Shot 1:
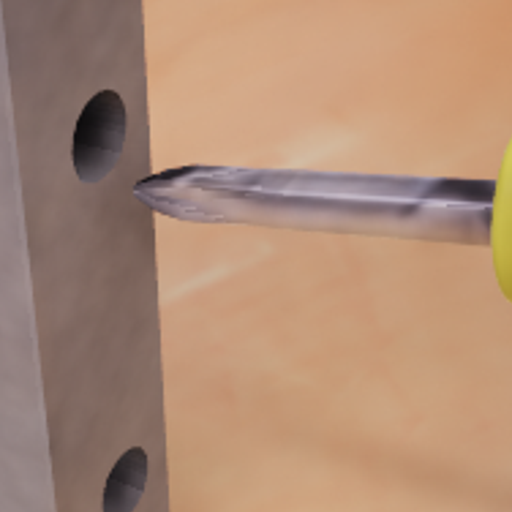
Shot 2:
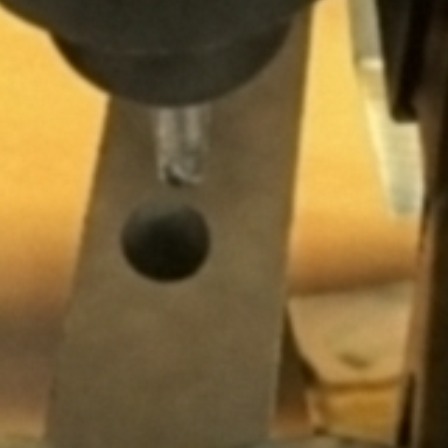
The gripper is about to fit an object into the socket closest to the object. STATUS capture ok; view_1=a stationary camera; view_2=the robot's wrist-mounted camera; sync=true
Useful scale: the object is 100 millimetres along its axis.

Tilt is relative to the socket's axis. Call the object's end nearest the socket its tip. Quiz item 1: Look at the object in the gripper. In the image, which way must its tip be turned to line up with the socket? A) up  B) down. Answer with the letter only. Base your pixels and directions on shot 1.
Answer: A

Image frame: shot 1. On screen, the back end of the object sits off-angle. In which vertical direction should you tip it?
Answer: Down

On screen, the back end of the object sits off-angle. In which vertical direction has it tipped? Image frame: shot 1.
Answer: Up

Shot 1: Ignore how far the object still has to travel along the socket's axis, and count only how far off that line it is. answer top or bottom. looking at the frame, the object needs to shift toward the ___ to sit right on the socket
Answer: top

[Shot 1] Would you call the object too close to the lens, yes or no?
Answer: No

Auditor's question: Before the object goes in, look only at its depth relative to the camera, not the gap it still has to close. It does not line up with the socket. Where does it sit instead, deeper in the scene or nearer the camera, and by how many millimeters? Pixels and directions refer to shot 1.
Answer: Deeper in the scene, 1.4 mm
